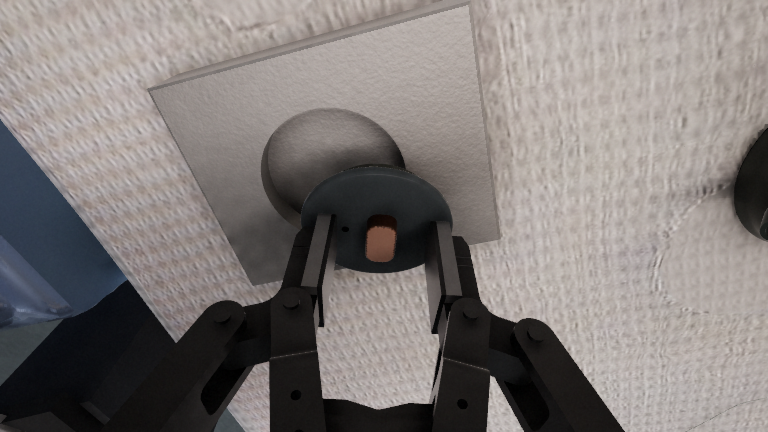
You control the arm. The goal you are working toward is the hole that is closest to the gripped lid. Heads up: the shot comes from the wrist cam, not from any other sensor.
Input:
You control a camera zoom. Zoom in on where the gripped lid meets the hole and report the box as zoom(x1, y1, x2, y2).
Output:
zoom(150, 20, 530, 400)
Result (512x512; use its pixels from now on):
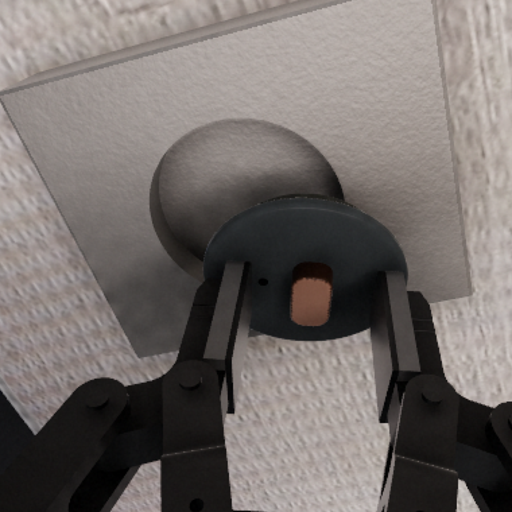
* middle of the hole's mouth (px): (247, 215)
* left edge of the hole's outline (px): (149, 198)
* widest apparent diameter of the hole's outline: 198 px
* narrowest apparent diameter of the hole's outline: 175 px
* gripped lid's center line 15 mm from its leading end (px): (304, 289)
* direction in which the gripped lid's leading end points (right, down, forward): [0.03, -0.73, 0.68]
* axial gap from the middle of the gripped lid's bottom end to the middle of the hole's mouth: 10.1 mm
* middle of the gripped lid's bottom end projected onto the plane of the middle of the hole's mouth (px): (307, 237)
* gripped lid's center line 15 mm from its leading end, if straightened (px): (305, 279)

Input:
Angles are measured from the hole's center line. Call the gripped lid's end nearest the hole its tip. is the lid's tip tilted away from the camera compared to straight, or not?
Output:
no

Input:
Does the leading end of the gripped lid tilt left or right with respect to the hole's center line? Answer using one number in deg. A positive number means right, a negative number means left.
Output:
-2

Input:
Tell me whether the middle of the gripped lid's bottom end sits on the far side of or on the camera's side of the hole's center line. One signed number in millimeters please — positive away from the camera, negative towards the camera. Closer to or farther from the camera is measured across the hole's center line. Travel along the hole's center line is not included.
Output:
4.4

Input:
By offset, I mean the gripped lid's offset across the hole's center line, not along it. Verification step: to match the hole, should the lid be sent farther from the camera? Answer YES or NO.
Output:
NO
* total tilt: 16°
